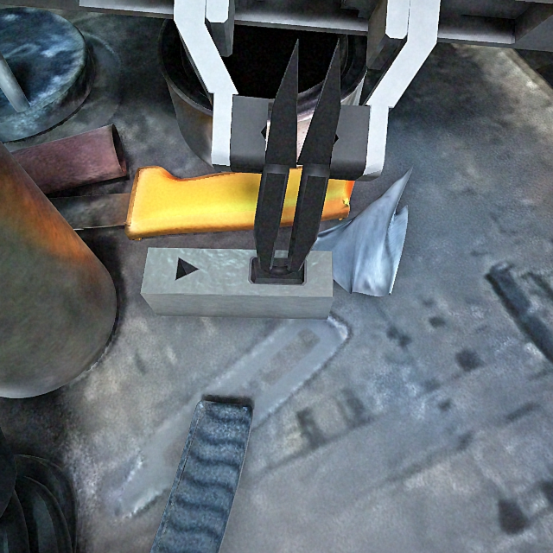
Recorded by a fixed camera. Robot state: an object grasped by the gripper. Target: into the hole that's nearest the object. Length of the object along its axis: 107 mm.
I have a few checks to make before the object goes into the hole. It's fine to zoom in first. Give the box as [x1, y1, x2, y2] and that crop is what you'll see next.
[190, 150, 370, 330]
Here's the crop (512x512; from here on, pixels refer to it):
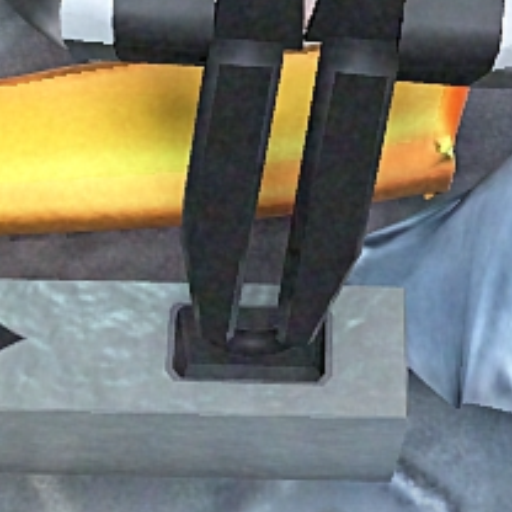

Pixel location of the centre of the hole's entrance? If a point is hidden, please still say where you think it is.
[250, 343]

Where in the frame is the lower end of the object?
[250, 348]

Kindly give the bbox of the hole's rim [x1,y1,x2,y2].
[171, 305, 326, 382]

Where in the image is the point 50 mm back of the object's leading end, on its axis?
[284, 154]

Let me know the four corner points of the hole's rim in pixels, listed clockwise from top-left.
[176, 305], [326, 308], [325, 382], [171, 378]

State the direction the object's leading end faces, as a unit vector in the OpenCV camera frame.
[-0.07, 0.42, 0.90]

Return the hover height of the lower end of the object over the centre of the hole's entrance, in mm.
2.9 mm

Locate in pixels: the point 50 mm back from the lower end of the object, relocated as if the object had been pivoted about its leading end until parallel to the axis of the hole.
[246, 154]

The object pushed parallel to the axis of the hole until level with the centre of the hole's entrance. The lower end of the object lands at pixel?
[251, 357]

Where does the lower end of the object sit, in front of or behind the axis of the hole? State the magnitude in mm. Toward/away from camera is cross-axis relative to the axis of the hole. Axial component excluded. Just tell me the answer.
in front, 2.3 mm

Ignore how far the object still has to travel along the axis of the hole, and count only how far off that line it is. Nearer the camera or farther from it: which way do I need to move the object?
Farther from it.

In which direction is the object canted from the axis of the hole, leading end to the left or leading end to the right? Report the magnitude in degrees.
left, 5°
